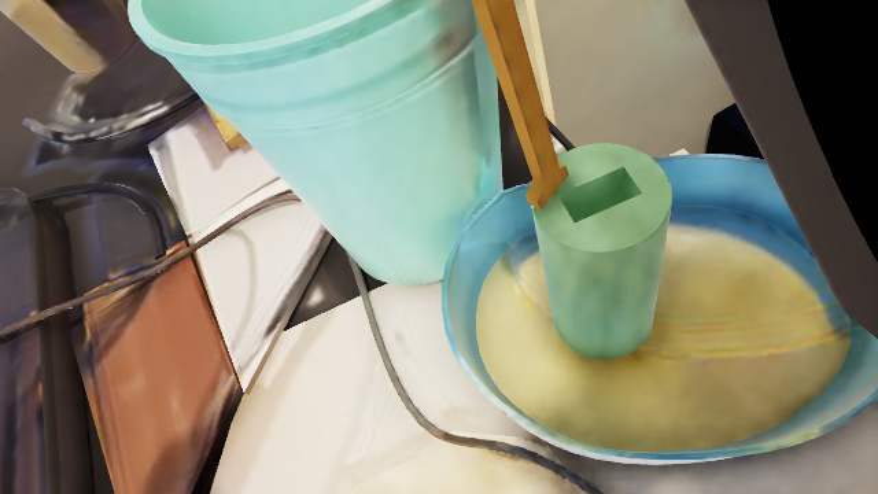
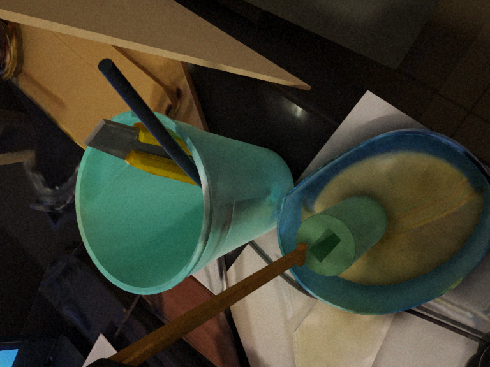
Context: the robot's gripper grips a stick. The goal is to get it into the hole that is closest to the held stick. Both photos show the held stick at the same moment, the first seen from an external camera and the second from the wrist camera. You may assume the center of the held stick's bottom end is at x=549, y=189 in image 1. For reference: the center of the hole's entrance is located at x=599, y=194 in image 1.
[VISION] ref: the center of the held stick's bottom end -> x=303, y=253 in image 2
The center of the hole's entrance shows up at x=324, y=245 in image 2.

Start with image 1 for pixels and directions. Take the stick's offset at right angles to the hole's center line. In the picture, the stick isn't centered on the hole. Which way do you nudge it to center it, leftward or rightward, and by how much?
Rightward, 9.9 mm
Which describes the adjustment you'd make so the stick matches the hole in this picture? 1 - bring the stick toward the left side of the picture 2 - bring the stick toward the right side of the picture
2
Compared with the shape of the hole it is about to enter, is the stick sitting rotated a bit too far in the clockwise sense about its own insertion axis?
No
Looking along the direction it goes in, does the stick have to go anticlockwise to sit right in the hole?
No
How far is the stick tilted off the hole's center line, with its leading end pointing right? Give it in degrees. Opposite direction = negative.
+6
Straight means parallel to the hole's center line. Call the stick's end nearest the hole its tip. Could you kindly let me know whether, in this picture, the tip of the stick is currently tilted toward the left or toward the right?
The tip is tilted toward the right.
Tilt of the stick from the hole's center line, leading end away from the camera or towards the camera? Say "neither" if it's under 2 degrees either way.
neither
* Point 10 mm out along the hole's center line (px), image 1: x=598, y=163
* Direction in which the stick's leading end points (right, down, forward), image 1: [0.34, 0.50, 0.80]
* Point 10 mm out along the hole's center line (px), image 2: x=315, y=251
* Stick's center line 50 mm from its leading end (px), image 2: x=235, y=294
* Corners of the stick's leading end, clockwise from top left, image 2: x=301, y=241, x=307, y=244, x=304, y=264, x=298, y=262
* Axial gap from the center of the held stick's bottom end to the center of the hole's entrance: 2.6 mm
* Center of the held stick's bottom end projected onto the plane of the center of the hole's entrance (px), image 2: x=305, y=251
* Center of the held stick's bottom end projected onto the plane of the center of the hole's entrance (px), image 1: x=550, y=197
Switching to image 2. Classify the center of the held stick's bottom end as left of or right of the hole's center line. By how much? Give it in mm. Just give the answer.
Left, 8.9 mm
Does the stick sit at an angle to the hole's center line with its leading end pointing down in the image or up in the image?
Up
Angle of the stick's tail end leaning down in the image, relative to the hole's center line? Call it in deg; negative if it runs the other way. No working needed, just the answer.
+3
